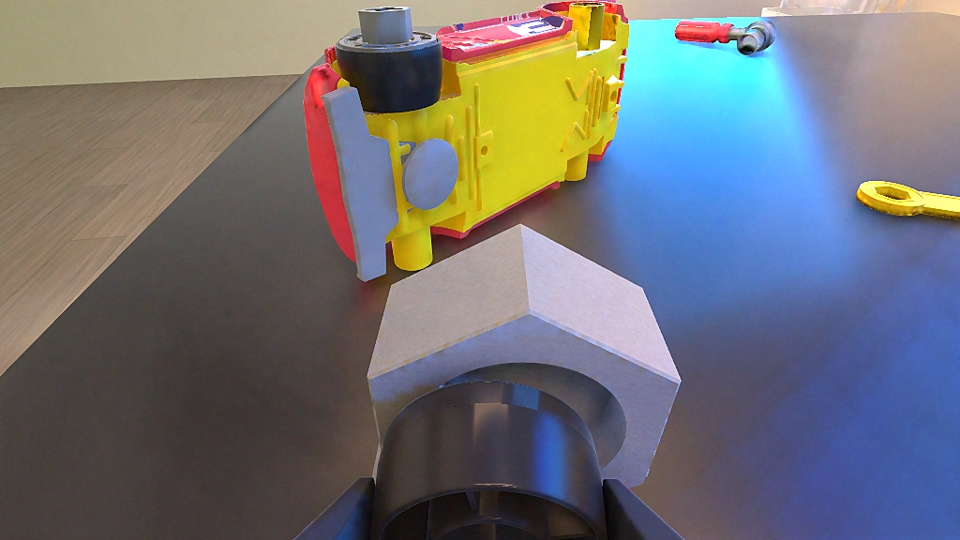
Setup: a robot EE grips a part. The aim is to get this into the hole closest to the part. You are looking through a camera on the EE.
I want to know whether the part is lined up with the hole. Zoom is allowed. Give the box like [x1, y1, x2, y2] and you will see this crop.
[180, 10, 710, 540]
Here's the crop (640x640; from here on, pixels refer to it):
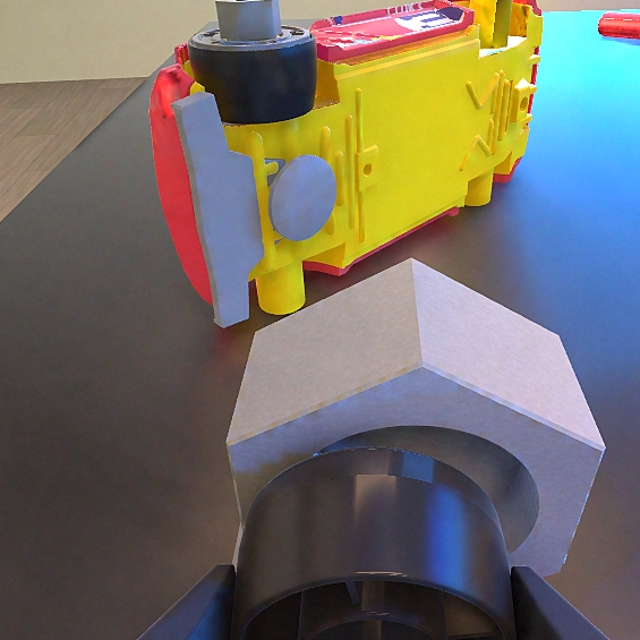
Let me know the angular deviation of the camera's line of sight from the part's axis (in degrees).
53°
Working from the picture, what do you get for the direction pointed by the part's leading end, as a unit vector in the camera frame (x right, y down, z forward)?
[0.01, -0.53, 0.85]
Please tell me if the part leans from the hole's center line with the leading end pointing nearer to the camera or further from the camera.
Further
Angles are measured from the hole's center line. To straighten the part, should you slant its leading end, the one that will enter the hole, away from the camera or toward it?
toward
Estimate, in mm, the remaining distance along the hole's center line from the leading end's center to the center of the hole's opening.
4.2 mm
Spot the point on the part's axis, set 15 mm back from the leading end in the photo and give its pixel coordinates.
(372, 612)
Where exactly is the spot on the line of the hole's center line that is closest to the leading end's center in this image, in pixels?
(410, 534)
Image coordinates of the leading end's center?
(372, 535)
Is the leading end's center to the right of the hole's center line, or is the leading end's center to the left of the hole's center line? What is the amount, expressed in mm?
Left, 7.2 mm
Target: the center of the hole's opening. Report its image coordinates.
(409, 515)
